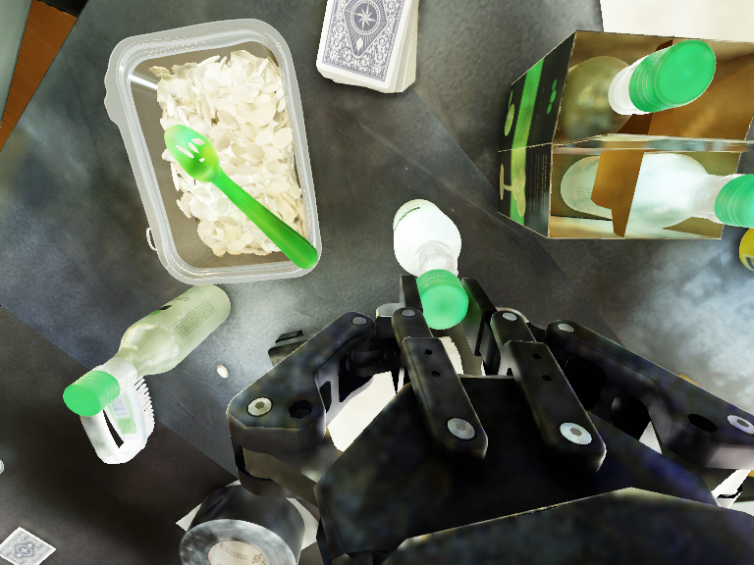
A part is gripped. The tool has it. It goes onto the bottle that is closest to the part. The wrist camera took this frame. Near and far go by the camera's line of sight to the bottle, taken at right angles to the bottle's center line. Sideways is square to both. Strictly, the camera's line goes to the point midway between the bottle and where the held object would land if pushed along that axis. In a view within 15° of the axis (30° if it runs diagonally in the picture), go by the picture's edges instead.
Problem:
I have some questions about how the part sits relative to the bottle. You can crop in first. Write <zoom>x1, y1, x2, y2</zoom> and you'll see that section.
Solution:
<zoom>400, 240, 500, 340</zoom>
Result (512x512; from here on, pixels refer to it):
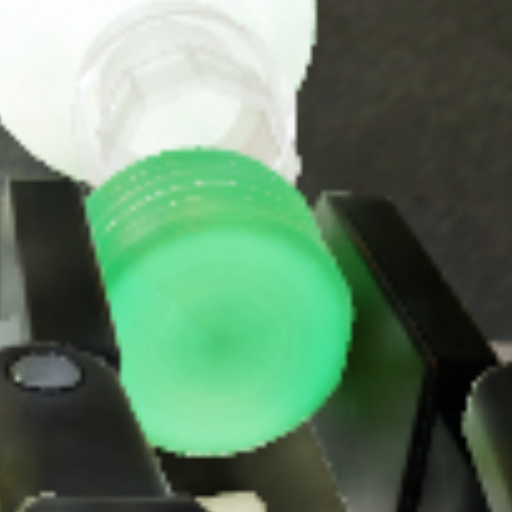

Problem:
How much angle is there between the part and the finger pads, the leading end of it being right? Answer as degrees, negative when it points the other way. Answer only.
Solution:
0

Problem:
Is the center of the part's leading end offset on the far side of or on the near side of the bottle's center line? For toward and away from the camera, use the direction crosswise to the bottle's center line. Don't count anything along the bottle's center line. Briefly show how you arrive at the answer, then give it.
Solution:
Leading end at (186, 257), bottle at (203, 168)
Gap along the axis ≈ 11.8 mm
Pushed straight on, it lands at (172, 218)
Its miss has a component of 35.6 px to the far side
Scale that way ≈ 8.93 px/mm
Offset = 35.6 / 8.93 = 4.0 mm
Final answer: Far side

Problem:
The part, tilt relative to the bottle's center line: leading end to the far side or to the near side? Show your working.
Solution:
Leading end at (186, 257)
10 mm back along its center line: (203, 303)
If it were straight, that would be at (199, 295)
The difference has a component of 9.4 px to the far side
At about 9.82 px/mm, that's 9.4 / 9.82 = 1.0 mm
Its rear end leans asin(1.0 / 10) = 6° that way, so its leading end points to the near side
Final answer: Near side

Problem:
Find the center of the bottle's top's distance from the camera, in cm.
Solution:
18.4 cm

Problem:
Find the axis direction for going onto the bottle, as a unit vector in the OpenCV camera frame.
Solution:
[0.04, -0.33, 0.94]

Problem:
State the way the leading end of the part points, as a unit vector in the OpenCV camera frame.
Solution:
[0.00, -0.41, 0.91]

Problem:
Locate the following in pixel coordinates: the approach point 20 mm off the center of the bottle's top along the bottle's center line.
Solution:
(232, 233)
